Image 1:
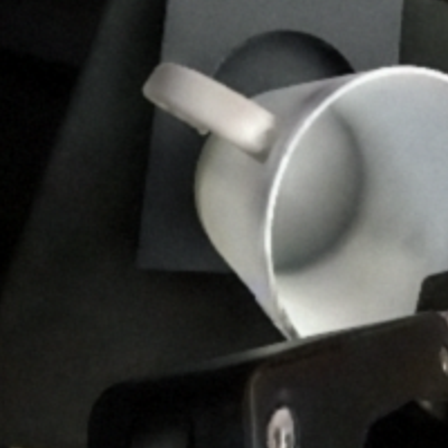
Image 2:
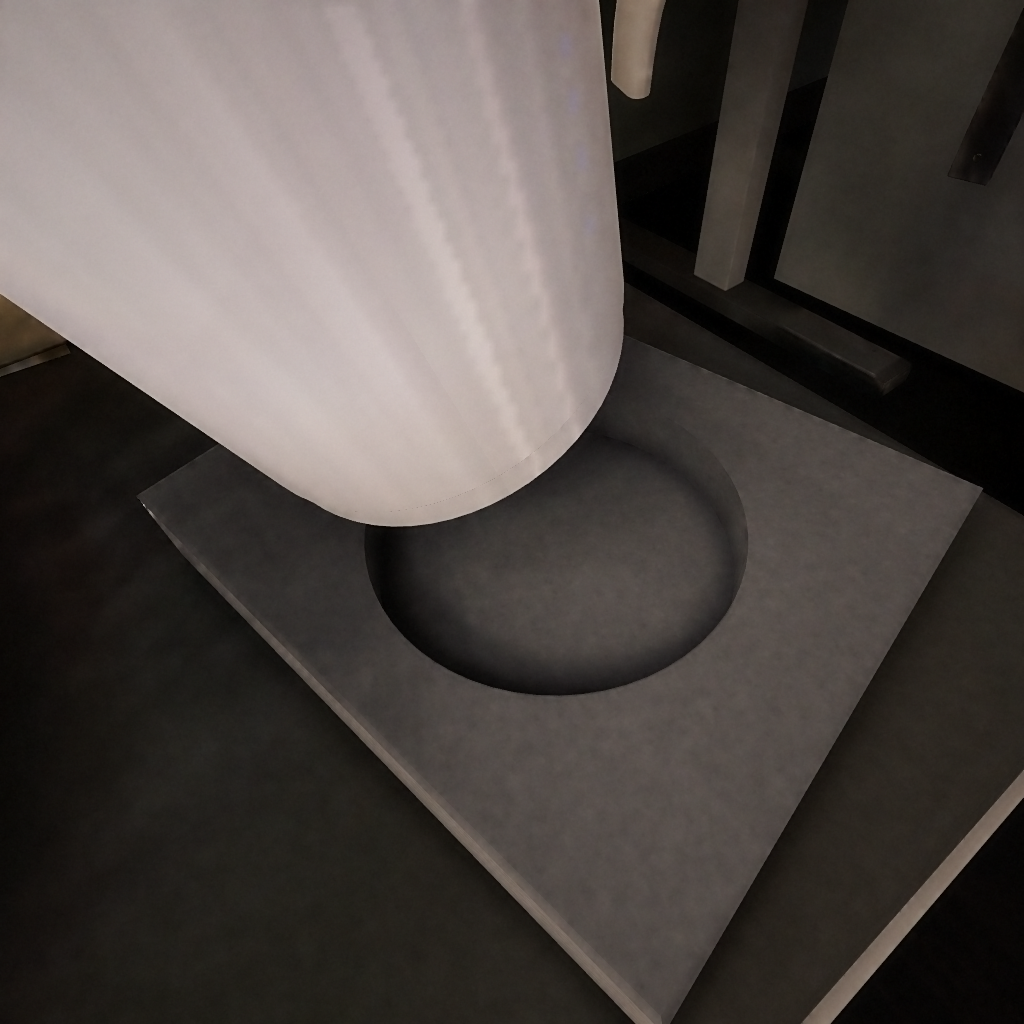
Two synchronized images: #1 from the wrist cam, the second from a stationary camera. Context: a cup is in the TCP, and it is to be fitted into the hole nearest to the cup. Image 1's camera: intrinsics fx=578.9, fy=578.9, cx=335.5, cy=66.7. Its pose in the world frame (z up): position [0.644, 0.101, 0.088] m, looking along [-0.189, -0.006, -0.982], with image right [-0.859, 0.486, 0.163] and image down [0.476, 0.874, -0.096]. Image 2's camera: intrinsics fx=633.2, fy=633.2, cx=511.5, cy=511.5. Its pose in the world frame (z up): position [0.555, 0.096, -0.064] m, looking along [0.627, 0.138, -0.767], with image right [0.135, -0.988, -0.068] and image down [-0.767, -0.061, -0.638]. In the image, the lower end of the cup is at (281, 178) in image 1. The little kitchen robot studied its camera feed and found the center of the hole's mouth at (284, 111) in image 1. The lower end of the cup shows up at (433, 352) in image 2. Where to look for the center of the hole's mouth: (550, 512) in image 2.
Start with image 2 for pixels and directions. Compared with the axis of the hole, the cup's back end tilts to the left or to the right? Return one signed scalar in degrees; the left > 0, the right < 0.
14
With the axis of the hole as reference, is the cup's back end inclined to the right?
No
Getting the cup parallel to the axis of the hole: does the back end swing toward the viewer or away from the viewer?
Away
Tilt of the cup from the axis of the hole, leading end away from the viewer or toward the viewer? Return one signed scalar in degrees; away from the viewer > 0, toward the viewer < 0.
12
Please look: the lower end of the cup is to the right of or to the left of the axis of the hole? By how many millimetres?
16.6 mm left
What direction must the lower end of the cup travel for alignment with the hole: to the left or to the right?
Right
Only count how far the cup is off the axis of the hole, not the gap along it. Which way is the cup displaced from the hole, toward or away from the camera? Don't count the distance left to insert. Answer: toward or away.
away
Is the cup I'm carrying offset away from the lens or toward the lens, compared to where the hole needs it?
It's offset away from the lens.
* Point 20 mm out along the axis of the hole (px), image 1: (288, 110)
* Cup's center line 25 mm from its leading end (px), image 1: (309, 188)
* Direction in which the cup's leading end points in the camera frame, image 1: [-0.46, 0.05, 0.89]
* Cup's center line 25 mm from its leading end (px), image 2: (361, 232)
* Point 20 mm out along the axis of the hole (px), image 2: (548, 428)
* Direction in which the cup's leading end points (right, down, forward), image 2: [0.28, 0.42, 0.86]
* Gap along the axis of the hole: 22.5 mm
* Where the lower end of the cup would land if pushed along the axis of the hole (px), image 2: (452, 447)
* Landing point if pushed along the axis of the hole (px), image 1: (277, 173)
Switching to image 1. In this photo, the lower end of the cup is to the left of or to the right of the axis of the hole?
Left
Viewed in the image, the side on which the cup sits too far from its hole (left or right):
Left
